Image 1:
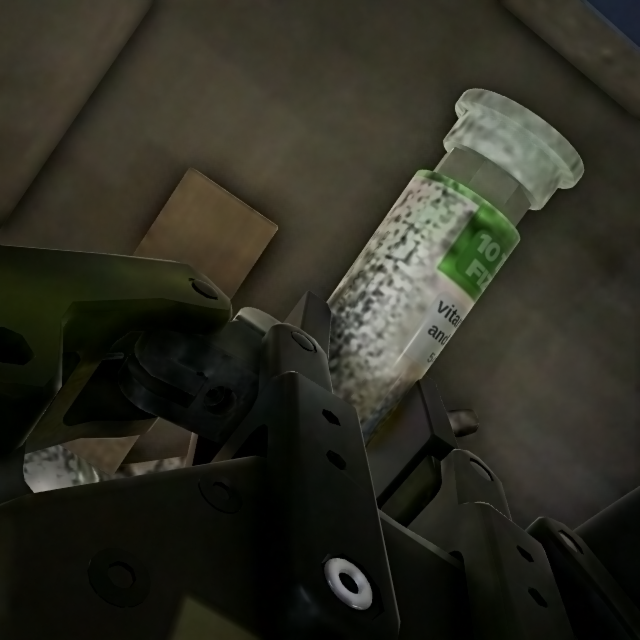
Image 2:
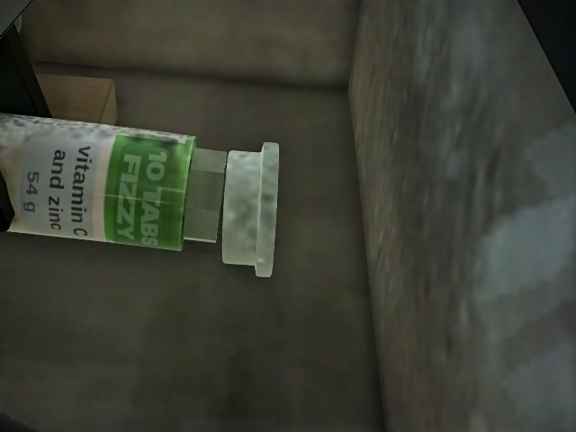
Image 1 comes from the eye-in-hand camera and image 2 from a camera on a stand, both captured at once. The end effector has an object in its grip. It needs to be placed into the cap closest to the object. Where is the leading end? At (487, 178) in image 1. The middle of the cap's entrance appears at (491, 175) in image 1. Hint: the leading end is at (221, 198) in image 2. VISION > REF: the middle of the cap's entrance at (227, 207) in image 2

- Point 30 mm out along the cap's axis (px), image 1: (415, 276)
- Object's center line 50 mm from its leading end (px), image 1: (364, 350)
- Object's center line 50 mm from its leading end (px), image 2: (18, 174)
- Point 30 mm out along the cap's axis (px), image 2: (108, 200)
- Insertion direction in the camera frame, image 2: [1.00, 0.05, 0.04]
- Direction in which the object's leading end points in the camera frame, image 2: [0.99, 0.12, 0.10]
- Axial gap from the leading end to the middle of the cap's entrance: 0.002 m
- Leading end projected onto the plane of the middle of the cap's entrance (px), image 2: (227, 198)
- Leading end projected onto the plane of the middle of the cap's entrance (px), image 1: (491, 173)
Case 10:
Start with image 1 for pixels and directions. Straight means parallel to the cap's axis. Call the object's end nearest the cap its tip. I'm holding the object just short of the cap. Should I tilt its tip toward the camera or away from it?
Toward the camera.
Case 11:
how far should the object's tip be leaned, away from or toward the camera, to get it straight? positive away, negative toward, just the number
-5°
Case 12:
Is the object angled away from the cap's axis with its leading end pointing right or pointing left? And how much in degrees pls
Left, 1°
